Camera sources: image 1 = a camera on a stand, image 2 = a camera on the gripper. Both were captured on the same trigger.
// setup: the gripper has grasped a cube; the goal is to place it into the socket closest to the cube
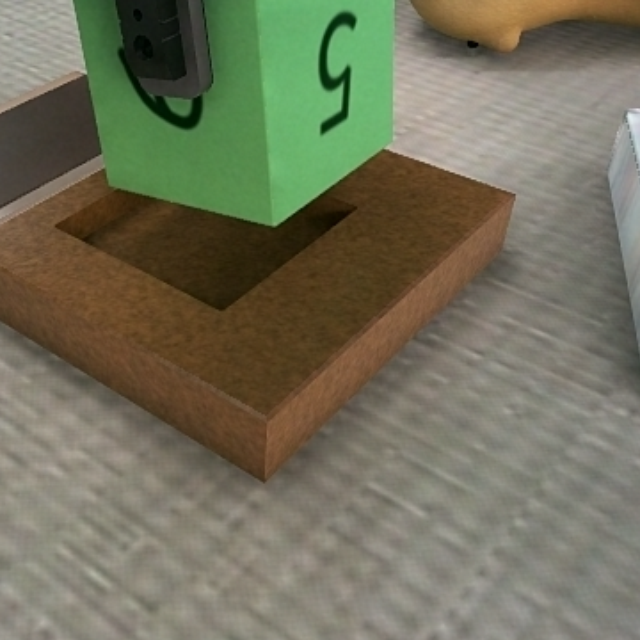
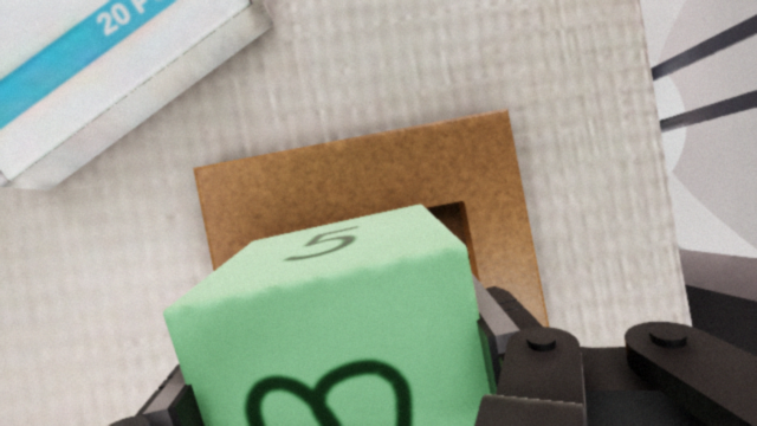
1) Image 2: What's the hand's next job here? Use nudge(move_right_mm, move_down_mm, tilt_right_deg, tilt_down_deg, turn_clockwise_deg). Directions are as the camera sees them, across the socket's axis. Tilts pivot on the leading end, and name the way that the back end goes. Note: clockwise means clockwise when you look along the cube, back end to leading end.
nudge(17.9, 0.4, -1, -9, 2)
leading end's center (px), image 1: x=251, y=165
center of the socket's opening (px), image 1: x=207, y=216
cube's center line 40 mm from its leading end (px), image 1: x=239, y=37
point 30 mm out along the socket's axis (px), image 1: x=206, y=130
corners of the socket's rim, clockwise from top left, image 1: x=52, y=226, x=195, y=143, x=358, y=207, x=222, y=311
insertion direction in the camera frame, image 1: [0.02, 0.75, 0.66]
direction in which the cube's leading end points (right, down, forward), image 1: [0.12, 0.81, 0.57]
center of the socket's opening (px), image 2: x=399, y=296
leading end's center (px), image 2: x=356, y=302
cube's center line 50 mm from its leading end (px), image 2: x=351, y=375
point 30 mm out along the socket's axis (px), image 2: x=405, y=315
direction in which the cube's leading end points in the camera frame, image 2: [-0.03, -0.16, 0.99]
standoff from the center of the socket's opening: 12.2 mm
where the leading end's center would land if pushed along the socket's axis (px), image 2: x=357, y=295
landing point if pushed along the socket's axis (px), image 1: x=250, y=198
